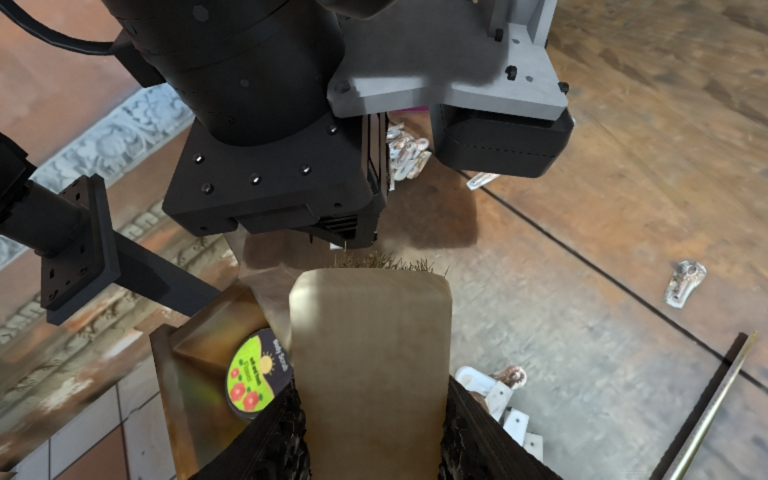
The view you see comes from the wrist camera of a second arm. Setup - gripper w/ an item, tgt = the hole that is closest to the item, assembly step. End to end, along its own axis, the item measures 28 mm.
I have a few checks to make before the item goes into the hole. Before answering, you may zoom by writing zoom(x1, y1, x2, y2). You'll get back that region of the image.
zoom(280, 210, 380, 310)
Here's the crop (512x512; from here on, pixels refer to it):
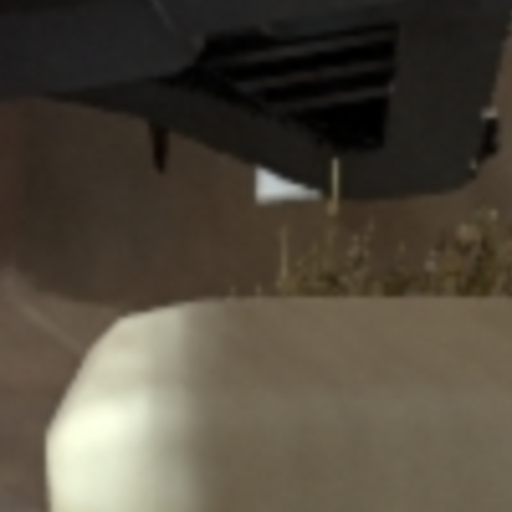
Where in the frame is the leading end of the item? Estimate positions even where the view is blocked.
[257, 169]
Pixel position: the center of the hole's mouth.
[157, 113]
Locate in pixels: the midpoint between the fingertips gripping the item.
[411, 139]
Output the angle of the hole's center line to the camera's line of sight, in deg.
63°
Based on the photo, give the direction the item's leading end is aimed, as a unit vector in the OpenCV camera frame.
[-0.96, 0.19, 0.20]
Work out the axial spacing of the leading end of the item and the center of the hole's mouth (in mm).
10.3 mm
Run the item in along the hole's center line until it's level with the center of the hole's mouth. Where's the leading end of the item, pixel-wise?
[177, 190]
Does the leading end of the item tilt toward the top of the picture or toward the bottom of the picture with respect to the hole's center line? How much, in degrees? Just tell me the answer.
Up, 3°
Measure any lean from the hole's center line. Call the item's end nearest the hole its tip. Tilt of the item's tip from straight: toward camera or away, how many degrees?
Toward, 5°
